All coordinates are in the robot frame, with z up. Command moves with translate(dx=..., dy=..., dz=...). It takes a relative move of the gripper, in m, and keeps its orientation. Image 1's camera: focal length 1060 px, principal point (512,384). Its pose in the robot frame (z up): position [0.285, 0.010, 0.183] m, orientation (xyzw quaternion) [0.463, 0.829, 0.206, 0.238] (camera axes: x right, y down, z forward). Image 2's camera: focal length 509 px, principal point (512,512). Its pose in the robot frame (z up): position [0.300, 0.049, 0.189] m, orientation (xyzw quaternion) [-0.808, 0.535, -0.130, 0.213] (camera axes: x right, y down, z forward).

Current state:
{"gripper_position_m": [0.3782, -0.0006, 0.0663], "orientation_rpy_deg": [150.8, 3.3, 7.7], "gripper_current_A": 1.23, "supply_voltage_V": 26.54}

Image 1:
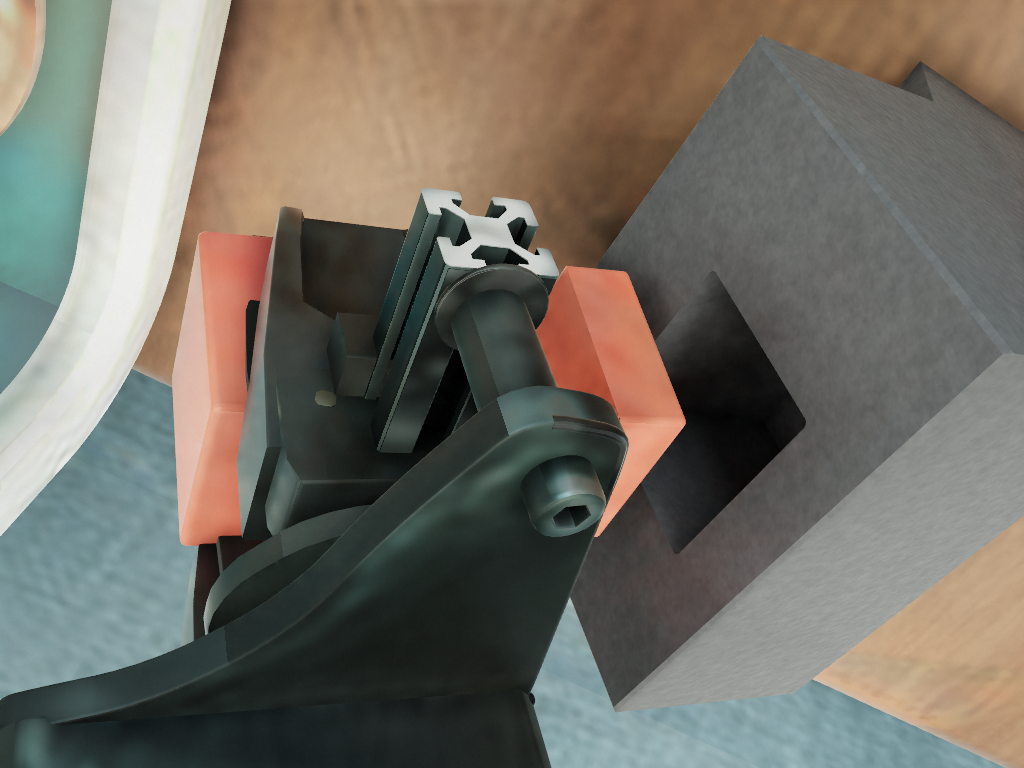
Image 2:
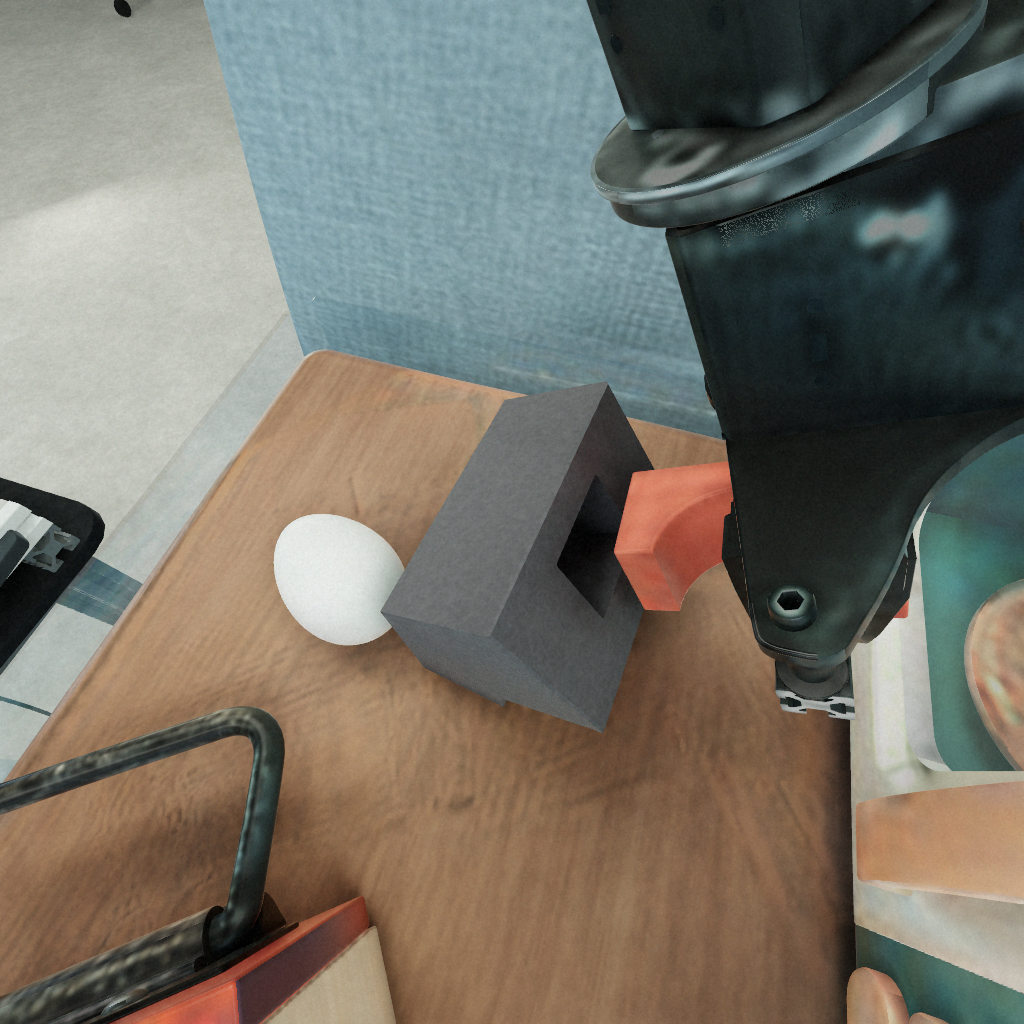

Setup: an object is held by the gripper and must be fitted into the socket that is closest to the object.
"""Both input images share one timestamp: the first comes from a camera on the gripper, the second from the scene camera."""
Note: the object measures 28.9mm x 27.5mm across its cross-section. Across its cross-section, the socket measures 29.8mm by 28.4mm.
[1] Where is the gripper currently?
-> [0.3782, -0.0006, 0.0663]
